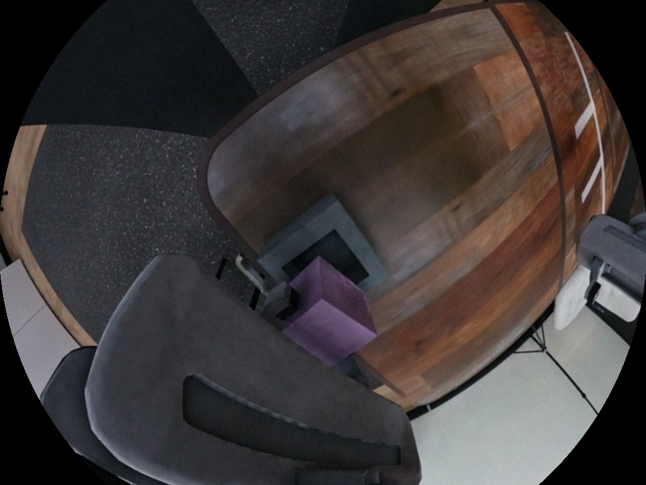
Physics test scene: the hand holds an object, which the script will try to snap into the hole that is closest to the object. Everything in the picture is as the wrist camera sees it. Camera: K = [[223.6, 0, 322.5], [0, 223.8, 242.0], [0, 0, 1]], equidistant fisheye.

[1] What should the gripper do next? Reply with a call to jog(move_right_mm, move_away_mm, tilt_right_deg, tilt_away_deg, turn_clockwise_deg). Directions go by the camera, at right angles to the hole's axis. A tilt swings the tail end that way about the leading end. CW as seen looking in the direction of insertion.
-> jog(8.3, -15.4, 3, -3, 11)
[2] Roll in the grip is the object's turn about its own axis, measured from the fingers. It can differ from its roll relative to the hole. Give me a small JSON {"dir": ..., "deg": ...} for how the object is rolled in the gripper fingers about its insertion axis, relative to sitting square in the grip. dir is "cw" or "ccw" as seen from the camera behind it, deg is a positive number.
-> {"dir": "ccw", "deg": 8}
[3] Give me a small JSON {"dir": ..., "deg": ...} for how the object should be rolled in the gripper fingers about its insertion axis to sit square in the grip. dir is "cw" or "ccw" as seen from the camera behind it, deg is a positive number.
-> {"dir": "cw", "deg": 8}
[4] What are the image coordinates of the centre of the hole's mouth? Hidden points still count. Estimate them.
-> [326, 272]
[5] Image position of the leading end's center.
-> [320, 293]
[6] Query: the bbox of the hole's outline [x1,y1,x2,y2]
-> [280, 228, 370, 308]
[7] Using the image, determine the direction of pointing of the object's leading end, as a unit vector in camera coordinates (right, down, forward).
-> [-0.05, -0.42, 0.91]
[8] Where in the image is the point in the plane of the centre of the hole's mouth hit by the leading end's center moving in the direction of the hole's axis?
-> [319, 290]
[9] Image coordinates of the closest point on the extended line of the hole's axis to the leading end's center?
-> [327, 275]
